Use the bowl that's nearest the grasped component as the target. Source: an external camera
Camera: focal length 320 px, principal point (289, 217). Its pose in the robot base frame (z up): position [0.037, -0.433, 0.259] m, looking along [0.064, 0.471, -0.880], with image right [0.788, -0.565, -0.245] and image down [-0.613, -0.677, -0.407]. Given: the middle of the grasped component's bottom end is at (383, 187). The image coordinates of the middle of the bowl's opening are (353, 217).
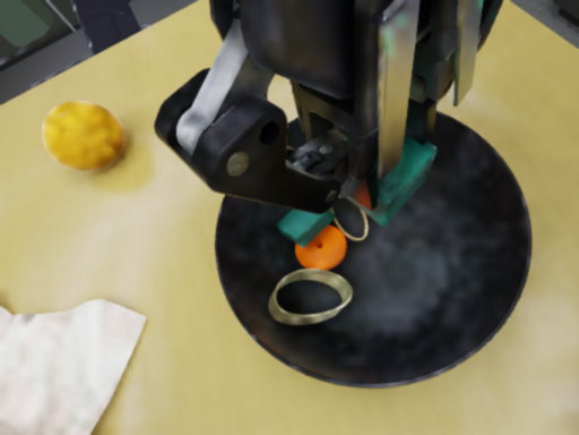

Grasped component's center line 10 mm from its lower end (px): (384, 180)
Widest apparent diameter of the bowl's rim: 308 px
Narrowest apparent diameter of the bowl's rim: 278 px
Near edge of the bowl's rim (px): (360, 383)
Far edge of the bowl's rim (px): (348, 104)
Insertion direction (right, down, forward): [0.25, 0.41, 0.88]
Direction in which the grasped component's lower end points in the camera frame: [0.21, 0.29, 0.93]
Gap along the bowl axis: 4.2 mm
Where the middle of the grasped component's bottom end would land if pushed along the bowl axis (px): (382, 190)
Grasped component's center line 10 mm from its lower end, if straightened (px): (383, 178)
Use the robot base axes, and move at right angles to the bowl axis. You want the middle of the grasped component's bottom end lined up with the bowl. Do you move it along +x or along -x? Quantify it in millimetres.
-x, 23.0 mm
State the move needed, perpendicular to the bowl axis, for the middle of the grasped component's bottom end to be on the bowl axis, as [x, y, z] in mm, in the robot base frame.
[-23.0, -1.6, 0.0]
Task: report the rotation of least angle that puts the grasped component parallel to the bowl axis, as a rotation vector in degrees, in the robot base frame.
[-7, 3, 0]
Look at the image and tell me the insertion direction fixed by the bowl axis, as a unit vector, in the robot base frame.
[0.00, 0.00, -1.00]
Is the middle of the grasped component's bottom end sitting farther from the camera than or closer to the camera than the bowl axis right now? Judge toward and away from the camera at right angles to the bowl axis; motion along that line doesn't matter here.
Farther
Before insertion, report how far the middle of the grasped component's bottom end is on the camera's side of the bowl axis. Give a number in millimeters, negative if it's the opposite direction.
-15.5
